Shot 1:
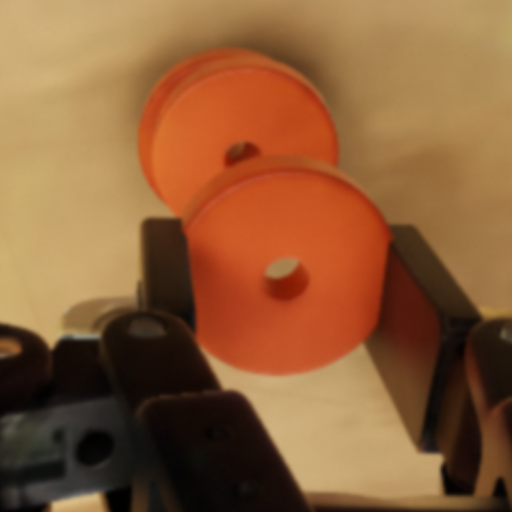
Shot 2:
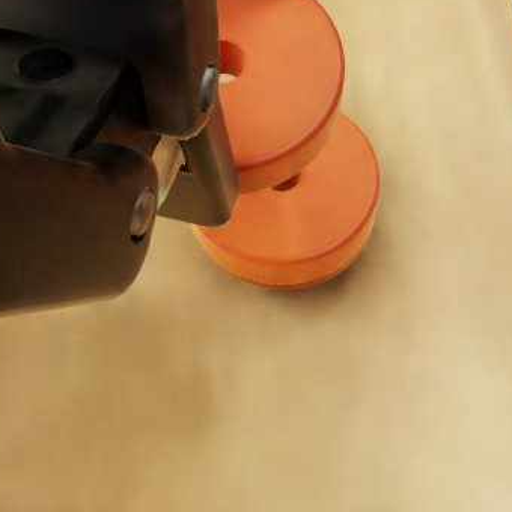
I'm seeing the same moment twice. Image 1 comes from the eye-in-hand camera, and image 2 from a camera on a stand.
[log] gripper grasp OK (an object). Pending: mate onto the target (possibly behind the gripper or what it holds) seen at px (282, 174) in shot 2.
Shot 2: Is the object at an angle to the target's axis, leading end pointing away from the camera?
yes
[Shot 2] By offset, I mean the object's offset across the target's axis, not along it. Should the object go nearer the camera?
No
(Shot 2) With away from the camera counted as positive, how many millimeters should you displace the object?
2.3 mm
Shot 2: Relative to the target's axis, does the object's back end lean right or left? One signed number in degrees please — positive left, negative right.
-1
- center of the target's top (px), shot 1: (244, 159)
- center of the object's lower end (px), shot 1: (275, 255)
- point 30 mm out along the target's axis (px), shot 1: (248, 214)
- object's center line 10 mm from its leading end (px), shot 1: (284, 277)
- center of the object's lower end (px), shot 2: (225, 93)
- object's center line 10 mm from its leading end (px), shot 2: (223, 60)
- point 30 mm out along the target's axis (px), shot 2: (279, 79)
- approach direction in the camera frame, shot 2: [-0.05, 0.53, 0.84]
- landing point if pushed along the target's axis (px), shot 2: (236, 188)
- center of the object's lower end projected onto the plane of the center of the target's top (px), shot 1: (266, 195)
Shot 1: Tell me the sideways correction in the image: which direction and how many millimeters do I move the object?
Left, 3.6 mm
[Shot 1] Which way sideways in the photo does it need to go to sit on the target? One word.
left
